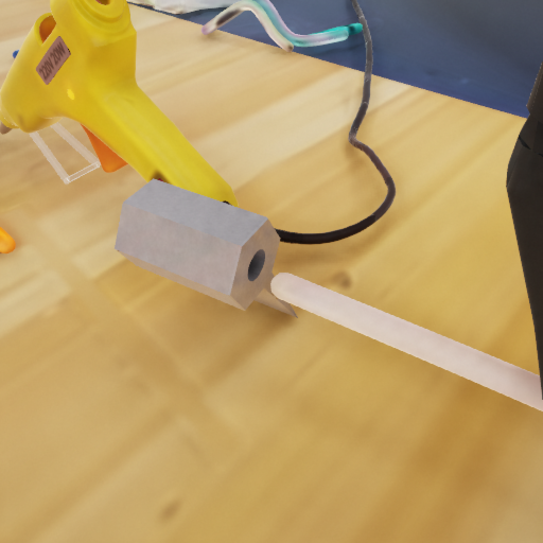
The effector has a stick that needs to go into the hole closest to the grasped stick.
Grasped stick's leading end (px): (273, 281)
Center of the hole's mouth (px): (256, 265)
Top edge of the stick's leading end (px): (277, 270)
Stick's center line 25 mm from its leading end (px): (352, 315)
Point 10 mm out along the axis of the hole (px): (288, 277)
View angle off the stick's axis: 70°
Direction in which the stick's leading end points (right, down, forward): [-0.86, -0.36, 0.35]
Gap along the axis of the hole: 4 mm
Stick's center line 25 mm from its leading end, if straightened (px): (353, 312)
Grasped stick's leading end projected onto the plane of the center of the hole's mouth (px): (261, 276)

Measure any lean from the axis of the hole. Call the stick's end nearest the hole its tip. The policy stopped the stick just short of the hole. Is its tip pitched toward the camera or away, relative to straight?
Its tip is pitched toward the camera.

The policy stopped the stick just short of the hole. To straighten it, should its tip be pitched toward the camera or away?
Its tip should be pitched away from the camera.

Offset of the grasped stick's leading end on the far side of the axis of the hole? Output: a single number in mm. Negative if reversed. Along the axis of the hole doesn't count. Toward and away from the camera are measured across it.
6

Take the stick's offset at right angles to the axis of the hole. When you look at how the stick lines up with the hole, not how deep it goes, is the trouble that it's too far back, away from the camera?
Yes
